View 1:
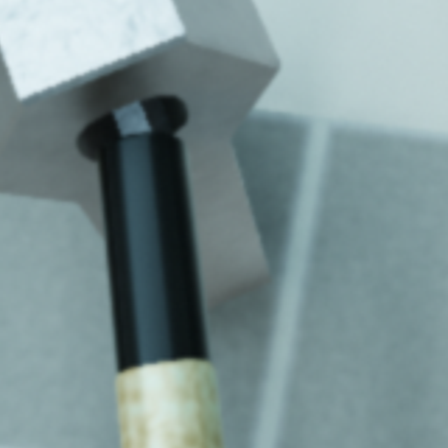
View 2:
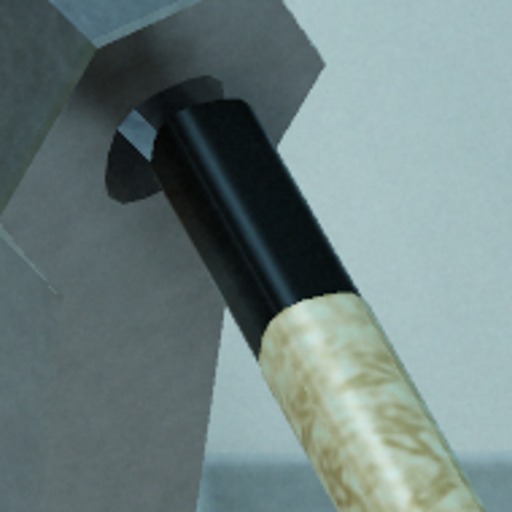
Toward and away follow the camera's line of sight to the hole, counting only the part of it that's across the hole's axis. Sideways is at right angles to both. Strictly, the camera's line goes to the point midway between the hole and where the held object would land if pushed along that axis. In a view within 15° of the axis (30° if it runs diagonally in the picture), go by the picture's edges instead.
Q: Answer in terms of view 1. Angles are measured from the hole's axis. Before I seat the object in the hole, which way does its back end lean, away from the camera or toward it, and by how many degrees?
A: Away from the camera, by 2 degrees.
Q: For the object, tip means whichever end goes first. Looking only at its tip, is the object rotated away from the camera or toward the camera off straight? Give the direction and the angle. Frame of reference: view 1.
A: Toward the camera, 2°
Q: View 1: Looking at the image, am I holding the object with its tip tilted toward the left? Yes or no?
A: No
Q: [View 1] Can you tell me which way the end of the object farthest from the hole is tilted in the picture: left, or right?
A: Left
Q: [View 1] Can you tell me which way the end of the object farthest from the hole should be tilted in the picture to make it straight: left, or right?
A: Right
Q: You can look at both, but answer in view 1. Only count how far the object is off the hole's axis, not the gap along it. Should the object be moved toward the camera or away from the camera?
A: away from the camera
